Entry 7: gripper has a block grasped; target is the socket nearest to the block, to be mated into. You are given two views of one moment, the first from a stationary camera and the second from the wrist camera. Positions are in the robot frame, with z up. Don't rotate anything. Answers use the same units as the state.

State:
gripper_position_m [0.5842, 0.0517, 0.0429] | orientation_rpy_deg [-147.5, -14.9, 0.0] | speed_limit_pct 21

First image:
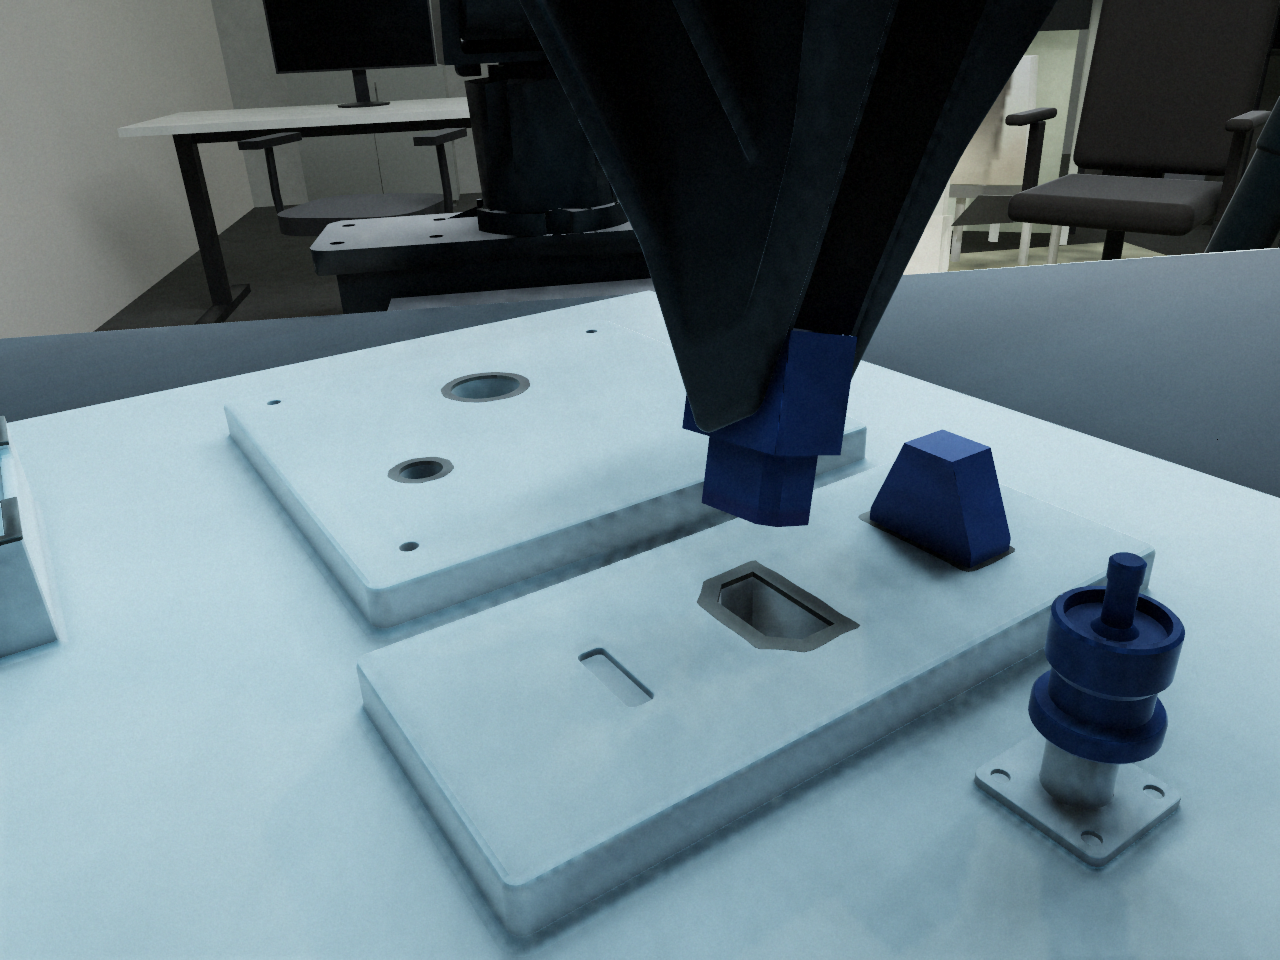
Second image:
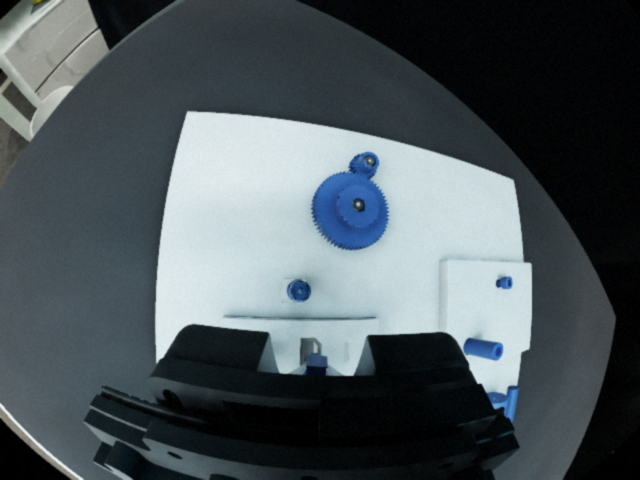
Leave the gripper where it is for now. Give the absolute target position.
[0.5842, 0.0517, 0.0429]
